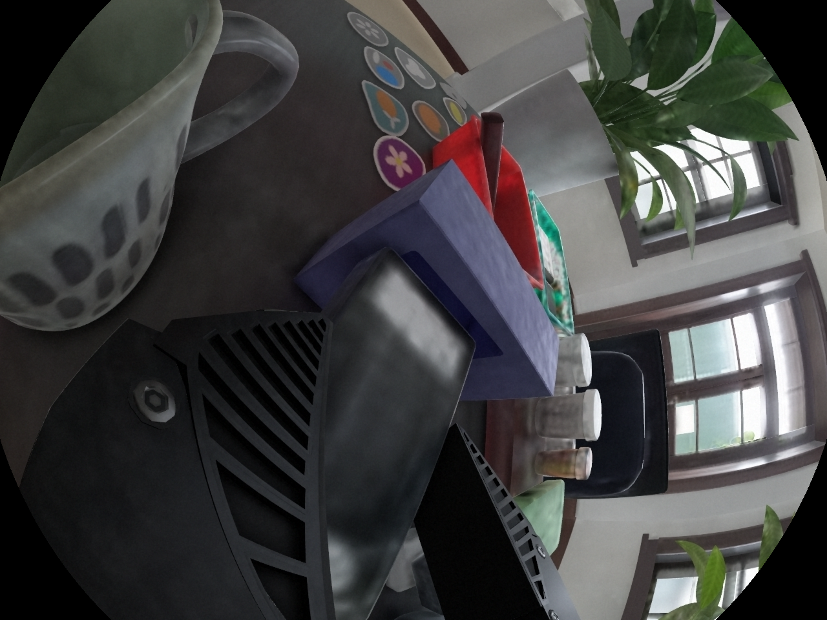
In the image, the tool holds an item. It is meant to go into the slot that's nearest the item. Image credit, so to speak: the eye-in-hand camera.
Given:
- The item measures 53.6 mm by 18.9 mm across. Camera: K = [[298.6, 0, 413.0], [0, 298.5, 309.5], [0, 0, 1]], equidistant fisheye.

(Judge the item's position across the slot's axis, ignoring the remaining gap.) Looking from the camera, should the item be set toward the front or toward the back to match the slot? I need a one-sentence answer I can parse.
It should be set toward the back.
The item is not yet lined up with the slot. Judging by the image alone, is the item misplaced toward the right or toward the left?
Toward the left
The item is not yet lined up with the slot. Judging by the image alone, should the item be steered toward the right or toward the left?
Toward the right
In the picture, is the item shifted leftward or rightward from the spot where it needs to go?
It's shifted leftward.
